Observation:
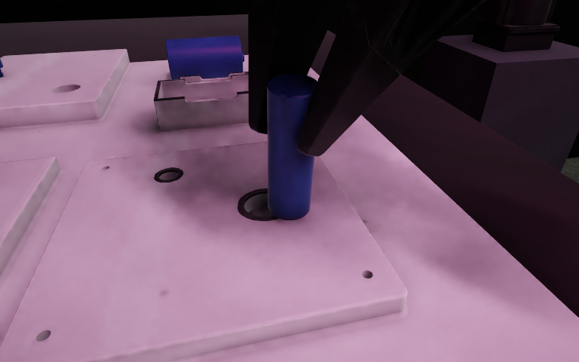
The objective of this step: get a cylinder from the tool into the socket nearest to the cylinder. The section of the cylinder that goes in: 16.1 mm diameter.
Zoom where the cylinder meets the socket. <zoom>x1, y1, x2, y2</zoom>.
<zoom>140, 20, 390, 270</zoom>
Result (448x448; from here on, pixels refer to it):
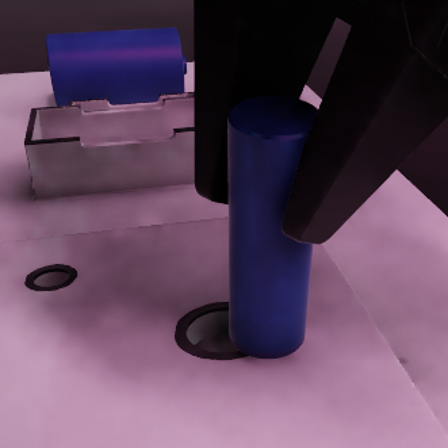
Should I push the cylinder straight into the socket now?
Not yet. Swing the cylinder's tail end 8° further from the camera, pivoting on its lower end. Move the cylinder 9.0 mm to the left and 4.6 mm further from the camera. Then guide it straight in.
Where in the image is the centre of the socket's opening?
(225, 328)
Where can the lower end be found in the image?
(267, 333)
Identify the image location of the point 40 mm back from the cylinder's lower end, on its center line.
(273, 166)
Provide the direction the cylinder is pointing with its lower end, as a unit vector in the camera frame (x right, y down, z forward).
[-0.03, 0.77, 0.64]
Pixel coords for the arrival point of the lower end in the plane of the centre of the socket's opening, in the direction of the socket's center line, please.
(267, 339)
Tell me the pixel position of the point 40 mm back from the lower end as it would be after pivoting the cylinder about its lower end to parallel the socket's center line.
(265, 152)
